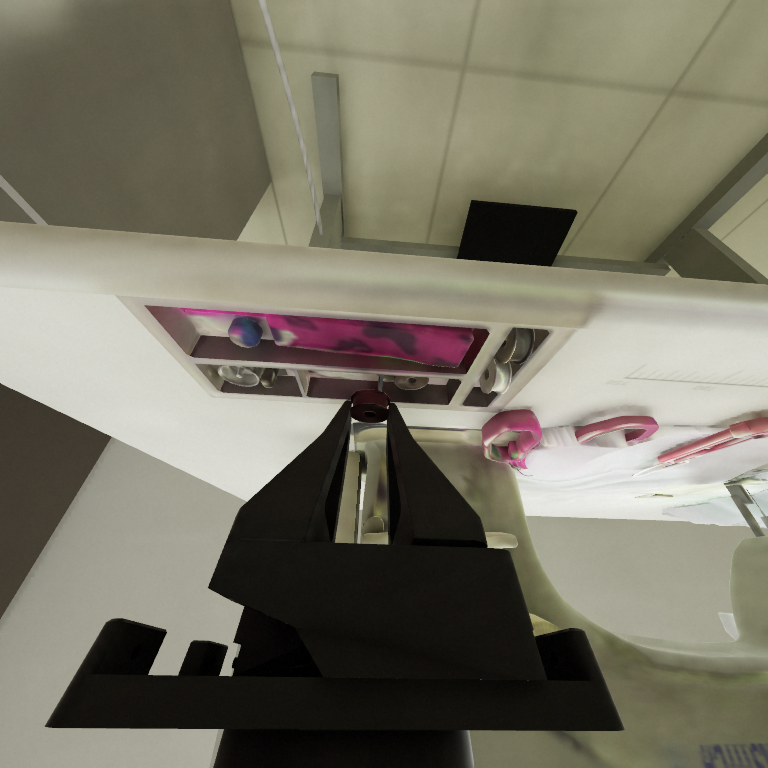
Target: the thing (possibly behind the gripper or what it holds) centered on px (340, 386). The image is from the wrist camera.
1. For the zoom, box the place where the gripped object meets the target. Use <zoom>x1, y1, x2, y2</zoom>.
<zoom>270, 240, 540, 510</zoom>
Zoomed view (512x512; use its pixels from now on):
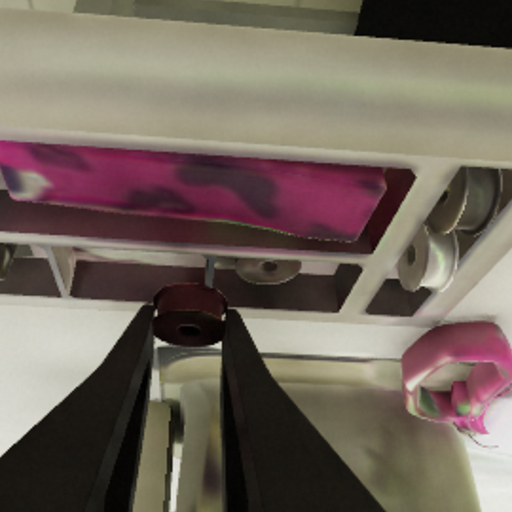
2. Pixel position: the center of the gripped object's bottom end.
x=190, y=303
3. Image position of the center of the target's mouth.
x=133, y=278
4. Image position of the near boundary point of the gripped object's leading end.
x=194, y=283
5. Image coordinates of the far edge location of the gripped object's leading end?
x=187, y=320
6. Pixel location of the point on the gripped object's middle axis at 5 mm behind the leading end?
x=189, y=319
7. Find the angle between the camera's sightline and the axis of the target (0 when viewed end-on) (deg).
58
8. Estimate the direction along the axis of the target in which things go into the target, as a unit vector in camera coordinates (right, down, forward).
[0.02, -0.84, 0.54]
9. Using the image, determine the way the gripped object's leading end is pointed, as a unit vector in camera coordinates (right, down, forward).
[0.04, -0.83, 0.56]
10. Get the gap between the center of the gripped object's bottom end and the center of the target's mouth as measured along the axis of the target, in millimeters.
13.0
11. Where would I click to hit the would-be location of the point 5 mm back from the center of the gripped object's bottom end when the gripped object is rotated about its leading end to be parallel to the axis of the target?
x=190, y=319
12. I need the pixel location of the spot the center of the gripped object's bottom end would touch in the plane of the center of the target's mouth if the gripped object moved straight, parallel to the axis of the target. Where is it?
x=193, y=263
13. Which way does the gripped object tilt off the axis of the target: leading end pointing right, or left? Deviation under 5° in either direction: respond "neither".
neither
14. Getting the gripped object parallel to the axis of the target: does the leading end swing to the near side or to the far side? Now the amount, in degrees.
1° to the near side
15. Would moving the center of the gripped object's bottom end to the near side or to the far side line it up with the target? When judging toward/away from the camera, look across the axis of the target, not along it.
far side
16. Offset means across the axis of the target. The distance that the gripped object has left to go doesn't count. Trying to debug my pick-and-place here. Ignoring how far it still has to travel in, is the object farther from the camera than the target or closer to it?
Closer
